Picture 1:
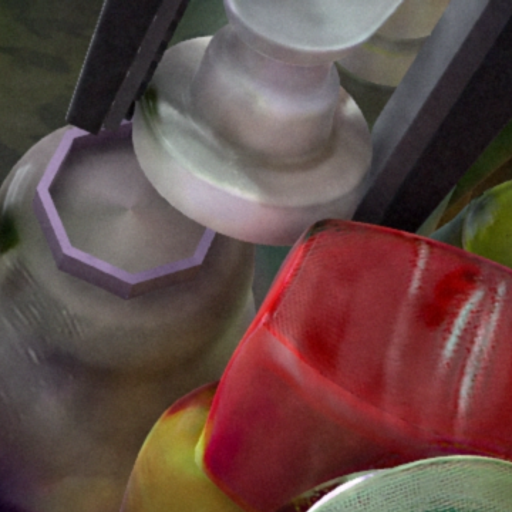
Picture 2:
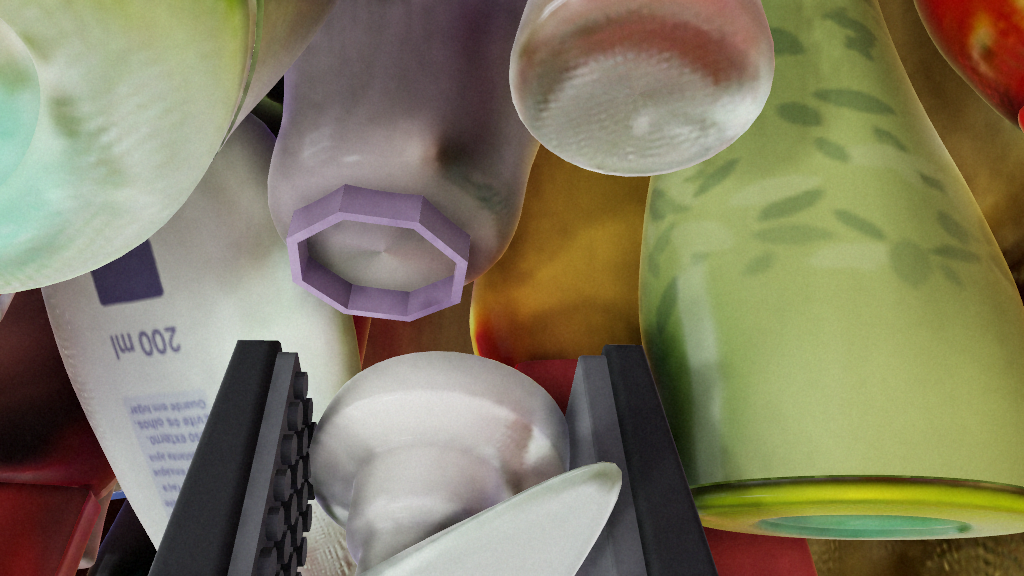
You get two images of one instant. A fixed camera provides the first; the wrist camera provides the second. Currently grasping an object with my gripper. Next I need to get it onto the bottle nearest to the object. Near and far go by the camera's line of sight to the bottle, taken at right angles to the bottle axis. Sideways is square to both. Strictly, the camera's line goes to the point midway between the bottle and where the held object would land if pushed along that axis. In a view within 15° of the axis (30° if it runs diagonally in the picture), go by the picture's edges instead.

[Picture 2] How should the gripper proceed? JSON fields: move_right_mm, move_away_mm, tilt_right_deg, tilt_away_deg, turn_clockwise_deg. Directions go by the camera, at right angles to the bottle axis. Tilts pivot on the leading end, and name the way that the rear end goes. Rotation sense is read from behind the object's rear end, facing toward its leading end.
{"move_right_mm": -12.3, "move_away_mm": -1.2, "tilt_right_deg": 2, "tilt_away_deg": 20, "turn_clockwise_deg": 0}

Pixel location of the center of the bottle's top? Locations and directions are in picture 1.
[132, 196]

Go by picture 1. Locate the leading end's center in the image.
[245, 161]

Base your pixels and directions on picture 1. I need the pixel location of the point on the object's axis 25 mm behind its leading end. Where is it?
[307, 14]

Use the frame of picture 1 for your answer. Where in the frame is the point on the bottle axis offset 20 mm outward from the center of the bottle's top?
[158, 125]

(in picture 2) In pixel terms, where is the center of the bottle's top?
[377, 272]

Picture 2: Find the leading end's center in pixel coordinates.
[447, 439]

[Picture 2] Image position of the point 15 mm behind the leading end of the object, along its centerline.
[436, 541]

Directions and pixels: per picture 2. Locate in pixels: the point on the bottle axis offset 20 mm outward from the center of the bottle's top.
[354, 400]

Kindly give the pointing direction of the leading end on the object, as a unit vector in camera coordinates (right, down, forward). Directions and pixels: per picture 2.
[0.01, -0.58, 0.82]

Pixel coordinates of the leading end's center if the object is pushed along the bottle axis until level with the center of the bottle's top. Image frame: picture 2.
[462, 288]

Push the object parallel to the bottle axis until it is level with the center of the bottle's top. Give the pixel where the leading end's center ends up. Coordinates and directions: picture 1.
[210, 242]
